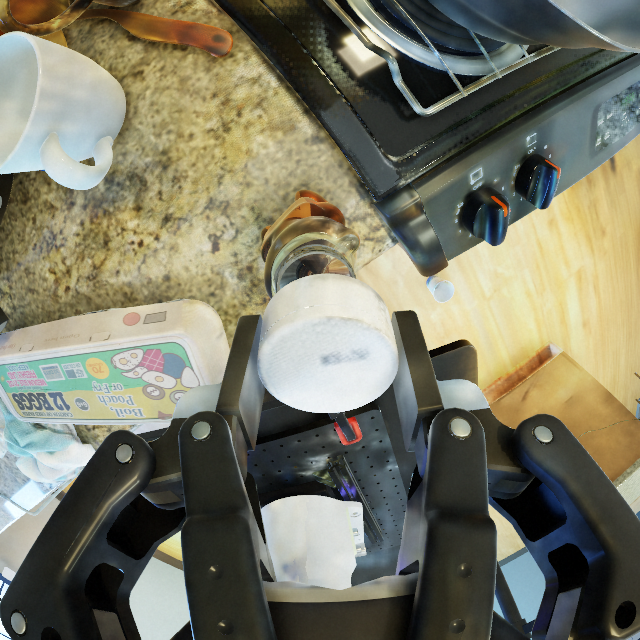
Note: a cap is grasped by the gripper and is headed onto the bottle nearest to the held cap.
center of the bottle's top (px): [317, 290]
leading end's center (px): [326, 328]
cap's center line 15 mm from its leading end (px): [328, 362]
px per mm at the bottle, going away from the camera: 2.3
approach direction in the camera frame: [-0.09, -0.44, 0.89]
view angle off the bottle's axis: 21°
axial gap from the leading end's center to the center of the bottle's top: 33.5 mm
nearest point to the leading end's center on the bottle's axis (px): [326, 328]
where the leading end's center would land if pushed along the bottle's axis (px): [317, 291]
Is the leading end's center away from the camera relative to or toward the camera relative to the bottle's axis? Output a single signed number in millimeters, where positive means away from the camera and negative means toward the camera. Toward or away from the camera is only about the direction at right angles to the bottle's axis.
+0.3
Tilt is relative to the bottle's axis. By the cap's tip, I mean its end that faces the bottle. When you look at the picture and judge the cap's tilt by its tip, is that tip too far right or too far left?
The tip is too far right.
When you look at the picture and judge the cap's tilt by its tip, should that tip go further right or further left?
The tip should go further left.
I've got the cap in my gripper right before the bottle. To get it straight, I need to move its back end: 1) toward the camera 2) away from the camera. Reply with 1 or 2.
1
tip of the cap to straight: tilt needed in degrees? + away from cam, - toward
+11°
